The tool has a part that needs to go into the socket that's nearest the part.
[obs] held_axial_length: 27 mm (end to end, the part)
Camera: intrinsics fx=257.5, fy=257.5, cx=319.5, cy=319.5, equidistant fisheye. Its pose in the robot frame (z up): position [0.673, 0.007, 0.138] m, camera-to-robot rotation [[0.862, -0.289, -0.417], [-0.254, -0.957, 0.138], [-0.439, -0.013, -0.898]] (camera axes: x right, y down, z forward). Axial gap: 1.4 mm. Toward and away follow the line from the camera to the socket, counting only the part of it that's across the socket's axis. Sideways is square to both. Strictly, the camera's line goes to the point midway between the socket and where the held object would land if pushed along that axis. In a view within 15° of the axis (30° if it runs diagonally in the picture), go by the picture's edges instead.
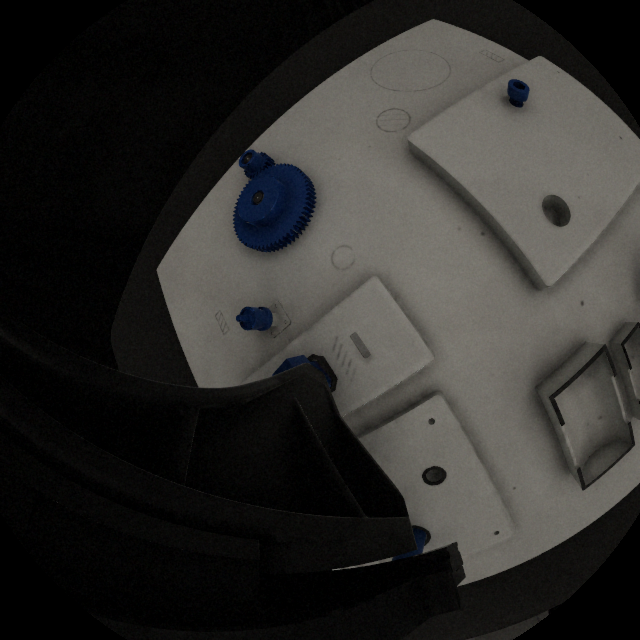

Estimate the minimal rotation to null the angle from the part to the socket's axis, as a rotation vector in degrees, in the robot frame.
[-1, -1, 0]
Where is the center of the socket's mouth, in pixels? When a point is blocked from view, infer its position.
(320, 374)
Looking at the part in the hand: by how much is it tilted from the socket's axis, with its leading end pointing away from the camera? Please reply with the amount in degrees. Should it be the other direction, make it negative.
1
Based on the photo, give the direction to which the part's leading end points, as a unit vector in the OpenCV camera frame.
[0.42, 0.01, 0.91]
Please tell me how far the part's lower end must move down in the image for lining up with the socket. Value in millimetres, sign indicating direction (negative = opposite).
0.6
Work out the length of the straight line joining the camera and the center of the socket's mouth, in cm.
14.0 cm
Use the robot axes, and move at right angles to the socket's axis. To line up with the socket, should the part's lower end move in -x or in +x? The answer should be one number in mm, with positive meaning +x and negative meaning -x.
0.2
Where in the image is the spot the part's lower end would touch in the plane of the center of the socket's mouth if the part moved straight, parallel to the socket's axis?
(319, 373)
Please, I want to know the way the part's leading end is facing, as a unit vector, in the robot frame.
[-0.02, 0.01, -1.00]
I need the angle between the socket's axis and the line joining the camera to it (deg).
28°
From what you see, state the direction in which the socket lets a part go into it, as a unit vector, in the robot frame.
[0.00, 0.00, -1.00]
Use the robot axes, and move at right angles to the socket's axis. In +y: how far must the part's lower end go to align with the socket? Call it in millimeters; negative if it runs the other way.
-0.6
